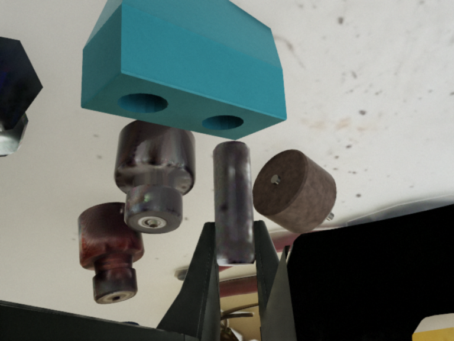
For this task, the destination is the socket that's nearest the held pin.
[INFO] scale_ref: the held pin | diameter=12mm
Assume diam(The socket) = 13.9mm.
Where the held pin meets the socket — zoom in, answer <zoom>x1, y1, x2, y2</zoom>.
<zoom>80, 70, 320, 310</zoom>
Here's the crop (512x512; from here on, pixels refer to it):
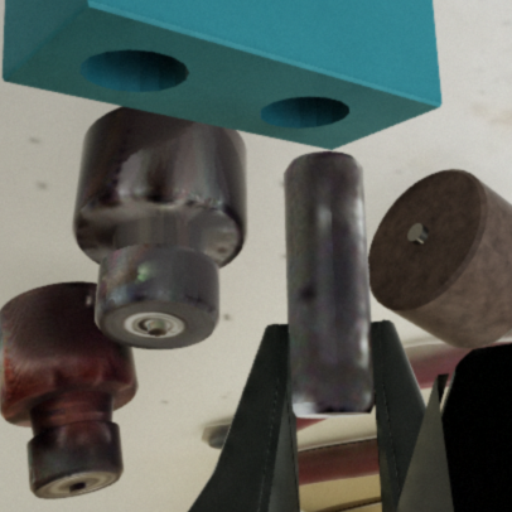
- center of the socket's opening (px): x=304, y=113
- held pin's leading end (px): x=323, y=163
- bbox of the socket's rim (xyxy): [259, 96, 349, 128]
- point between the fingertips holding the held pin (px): x=337, y=394
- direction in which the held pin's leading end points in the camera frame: [-0.04, -0.95, 0.31]
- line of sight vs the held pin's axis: 68.6°
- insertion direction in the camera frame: [-0.05, -0.97, 0.22]
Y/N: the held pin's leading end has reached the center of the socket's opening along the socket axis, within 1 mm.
no
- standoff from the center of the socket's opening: 8 mm
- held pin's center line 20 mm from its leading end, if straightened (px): x=330, y=293
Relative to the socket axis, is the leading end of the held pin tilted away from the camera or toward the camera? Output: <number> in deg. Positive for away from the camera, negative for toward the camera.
4.9
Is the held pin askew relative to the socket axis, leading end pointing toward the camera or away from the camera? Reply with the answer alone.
away
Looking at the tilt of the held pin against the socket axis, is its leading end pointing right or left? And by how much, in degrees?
right, 0.8°
